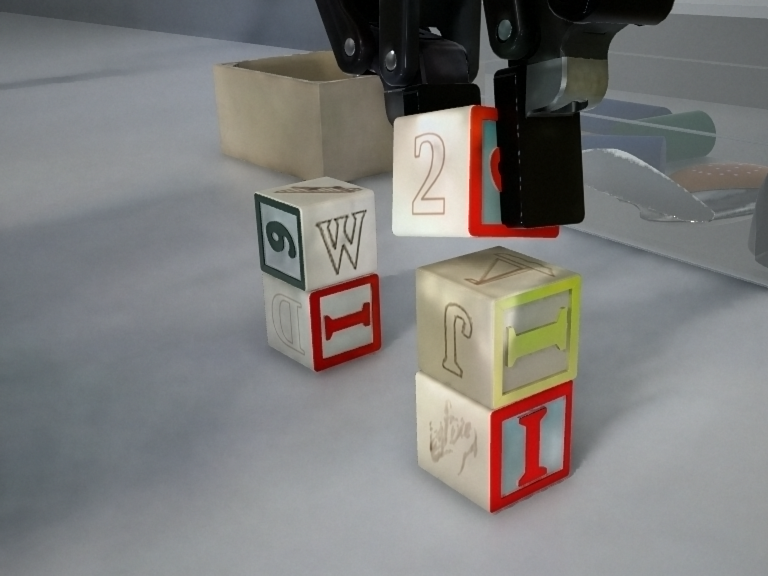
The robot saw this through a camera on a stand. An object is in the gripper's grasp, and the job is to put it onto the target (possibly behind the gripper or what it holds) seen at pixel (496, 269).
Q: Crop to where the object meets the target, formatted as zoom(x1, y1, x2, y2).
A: zoom(310, 90, 630, 410)
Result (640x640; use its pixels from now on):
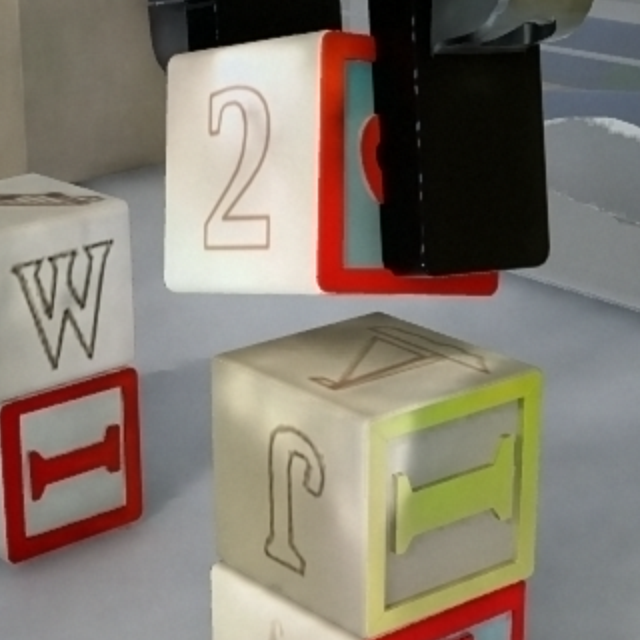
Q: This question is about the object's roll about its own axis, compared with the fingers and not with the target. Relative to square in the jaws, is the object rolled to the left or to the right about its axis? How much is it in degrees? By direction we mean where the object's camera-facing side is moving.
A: left, 1°
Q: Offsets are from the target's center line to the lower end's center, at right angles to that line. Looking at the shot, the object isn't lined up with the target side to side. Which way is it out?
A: Left
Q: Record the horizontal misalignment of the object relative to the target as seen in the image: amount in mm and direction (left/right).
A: 5.7 mm left
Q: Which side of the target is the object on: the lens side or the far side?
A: the lens side
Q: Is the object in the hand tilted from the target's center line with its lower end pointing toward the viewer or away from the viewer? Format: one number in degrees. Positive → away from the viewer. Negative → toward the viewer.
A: -18
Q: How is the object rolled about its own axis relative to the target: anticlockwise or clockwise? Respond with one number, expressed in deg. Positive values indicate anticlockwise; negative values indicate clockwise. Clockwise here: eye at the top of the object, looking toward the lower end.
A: 1
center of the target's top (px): [373, 359]
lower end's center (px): [328, 294]
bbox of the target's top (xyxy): [207, 307, 546, 421]
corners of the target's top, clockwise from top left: [207, 354], [380, 307], [546, 365], [365, 421]
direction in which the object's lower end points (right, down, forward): [-0.02, 1.00, 0.05]
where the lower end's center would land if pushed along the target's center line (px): [328, 365]
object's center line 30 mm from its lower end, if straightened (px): [328, 55]
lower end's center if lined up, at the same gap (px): [374, 289]
